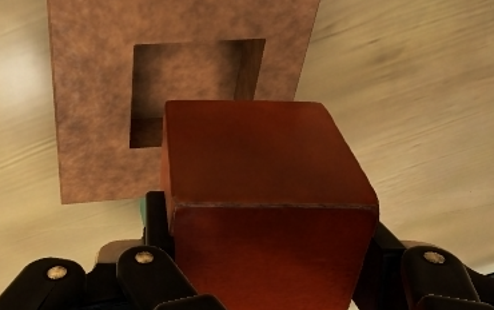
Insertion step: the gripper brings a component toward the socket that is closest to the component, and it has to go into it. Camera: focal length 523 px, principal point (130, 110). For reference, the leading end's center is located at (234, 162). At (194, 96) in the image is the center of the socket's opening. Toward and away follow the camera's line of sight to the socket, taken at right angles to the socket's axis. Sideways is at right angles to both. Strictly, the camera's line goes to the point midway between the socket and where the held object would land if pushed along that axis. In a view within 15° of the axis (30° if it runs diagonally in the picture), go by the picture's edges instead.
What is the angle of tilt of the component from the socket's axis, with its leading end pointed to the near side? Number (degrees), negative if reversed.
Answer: -9
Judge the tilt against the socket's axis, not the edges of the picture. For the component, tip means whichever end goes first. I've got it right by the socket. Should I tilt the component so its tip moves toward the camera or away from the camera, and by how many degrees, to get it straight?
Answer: Tip toward the camera, 9°
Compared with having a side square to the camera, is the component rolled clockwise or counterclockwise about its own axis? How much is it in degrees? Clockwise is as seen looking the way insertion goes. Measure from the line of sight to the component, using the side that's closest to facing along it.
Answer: 18 deg clockwise
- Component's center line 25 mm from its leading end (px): (247, 212)
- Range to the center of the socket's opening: 21.4 cm
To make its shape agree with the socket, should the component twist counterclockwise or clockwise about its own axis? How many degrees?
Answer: 1 deg clockwise
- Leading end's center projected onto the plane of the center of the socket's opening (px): (203, 93)
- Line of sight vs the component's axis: 38 deg
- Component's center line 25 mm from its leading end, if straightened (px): (259, 217)
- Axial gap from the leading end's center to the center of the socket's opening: 41.6 mm
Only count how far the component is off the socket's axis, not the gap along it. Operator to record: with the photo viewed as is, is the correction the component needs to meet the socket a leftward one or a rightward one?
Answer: Leftward
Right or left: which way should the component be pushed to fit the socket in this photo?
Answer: It should be pushed to the left.
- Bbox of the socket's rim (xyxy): [129, 38, 266, 149]
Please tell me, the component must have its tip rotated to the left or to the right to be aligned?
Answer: To the left.
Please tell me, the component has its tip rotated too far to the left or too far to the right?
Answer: Too far to the right.
